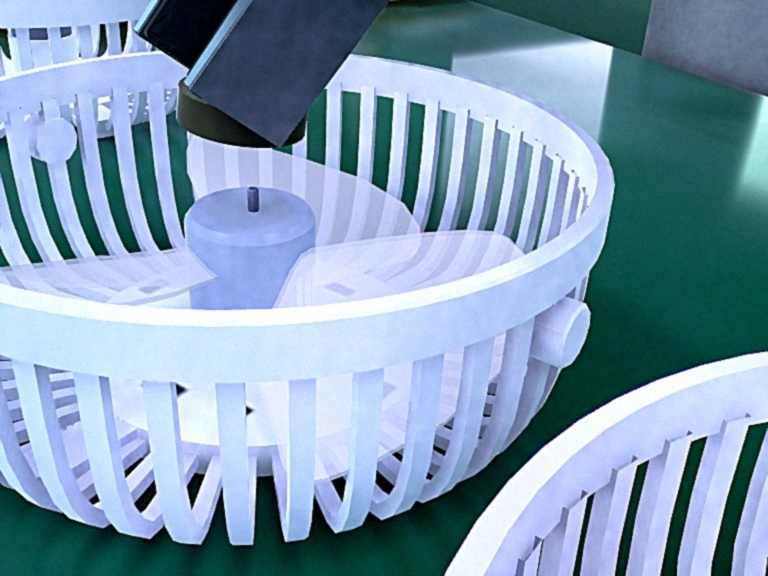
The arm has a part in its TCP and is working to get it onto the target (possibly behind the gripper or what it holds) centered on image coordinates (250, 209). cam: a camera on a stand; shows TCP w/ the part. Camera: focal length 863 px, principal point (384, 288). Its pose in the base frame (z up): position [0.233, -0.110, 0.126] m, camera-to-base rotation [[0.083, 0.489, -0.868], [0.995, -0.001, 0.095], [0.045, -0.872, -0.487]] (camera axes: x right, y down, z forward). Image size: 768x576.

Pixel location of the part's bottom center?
(241, 124)
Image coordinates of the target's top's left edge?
(186, 211)
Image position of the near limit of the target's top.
(251, 237)
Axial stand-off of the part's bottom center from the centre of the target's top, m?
0.0199 m
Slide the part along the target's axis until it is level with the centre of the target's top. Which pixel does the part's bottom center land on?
(244, 206)
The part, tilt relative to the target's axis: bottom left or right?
left
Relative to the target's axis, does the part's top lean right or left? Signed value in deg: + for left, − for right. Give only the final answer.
-7
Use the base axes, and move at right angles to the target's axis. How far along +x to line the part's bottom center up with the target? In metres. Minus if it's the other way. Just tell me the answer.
0.0019
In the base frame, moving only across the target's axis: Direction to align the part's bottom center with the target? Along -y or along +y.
+y
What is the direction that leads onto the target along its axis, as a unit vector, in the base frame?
[0.00, 0.00, -1.00]
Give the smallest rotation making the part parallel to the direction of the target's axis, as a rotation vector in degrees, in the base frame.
[7, 0, 0]
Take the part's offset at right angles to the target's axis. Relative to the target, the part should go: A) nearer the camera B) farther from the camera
A
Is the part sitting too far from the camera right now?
Yes
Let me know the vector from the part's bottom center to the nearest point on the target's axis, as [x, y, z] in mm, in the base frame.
[1.9, 1.4, 0.0]
